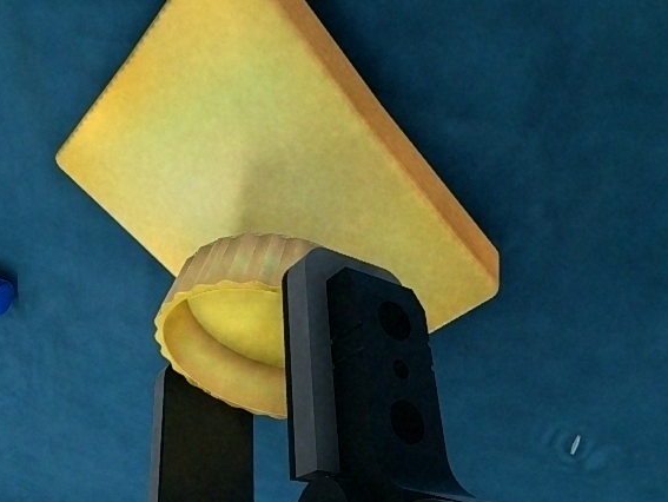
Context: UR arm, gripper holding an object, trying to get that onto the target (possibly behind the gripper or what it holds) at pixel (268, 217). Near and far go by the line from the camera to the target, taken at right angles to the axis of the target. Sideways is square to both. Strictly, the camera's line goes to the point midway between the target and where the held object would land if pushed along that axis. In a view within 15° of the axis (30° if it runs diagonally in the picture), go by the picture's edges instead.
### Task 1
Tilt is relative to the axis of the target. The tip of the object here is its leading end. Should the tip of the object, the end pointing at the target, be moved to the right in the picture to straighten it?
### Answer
Yes
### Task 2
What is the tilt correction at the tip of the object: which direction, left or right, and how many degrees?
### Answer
Right, 10°
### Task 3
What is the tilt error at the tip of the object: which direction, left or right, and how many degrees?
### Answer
Left, 10°
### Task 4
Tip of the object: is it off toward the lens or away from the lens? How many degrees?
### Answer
Toward the lens, 15°
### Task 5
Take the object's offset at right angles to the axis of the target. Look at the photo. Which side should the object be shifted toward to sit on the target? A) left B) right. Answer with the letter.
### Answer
A
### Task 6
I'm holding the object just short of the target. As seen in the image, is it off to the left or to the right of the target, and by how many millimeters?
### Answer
To the right, 12.9 mm
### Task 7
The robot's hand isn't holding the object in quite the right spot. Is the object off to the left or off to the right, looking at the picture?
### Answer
It's off to the right.
